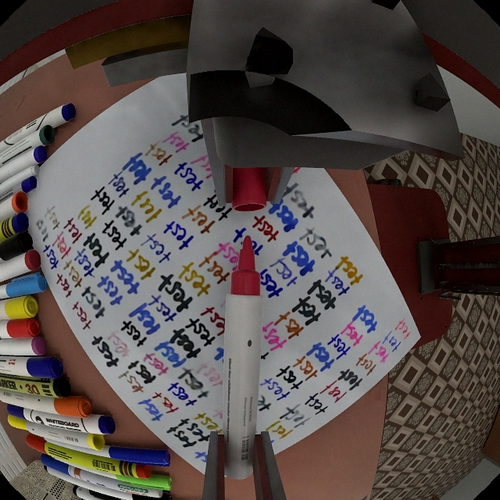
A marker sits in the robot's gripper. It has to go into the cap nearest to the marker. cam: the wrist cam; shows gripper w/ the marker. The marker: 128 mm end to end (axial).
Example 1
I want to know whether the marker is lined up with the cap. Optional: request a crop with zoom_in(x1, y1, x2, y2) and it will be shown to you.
zoom_in(170, 180, 290, 300)
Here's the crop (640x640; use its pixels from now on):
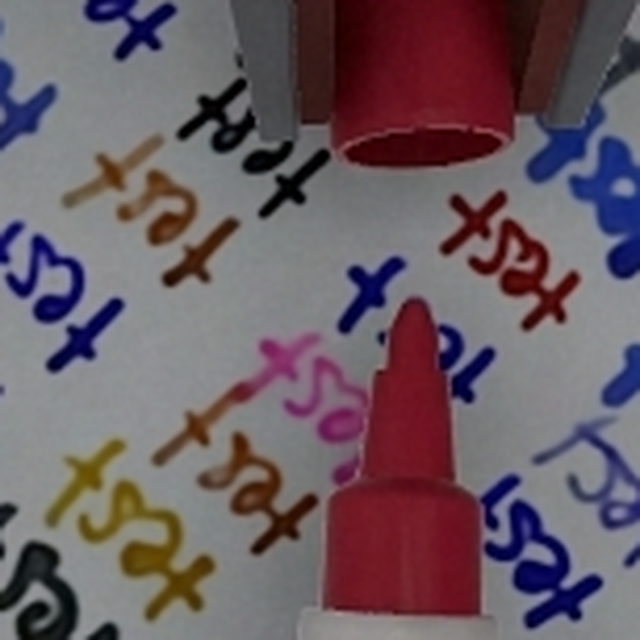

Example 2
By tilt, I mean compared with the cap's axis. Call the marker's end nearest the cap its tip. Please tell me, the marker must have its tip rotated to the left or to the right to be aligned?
To the left.

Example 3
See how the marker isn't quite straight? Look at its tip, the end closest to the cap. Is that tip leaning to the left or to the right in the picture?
Right

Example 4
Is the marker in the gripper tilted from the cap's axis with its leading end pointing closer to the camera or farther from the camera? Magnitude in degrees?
6° farther

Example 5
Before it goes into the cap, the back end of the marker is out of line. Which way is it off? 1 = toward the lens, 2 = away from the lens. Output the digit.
1
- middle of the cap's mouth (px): (423, 149)
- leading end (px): (415, 295)
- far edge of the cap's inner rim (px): (424, 167)
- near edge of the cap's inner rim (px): (422, 129)
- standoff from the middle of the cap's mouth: 13 mm
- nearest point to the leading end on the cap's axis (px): (434, 296)
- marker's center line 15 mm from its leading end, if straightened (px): (428, 471)
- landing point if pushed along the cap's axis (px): (404, 146)
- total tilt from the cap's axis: 9°
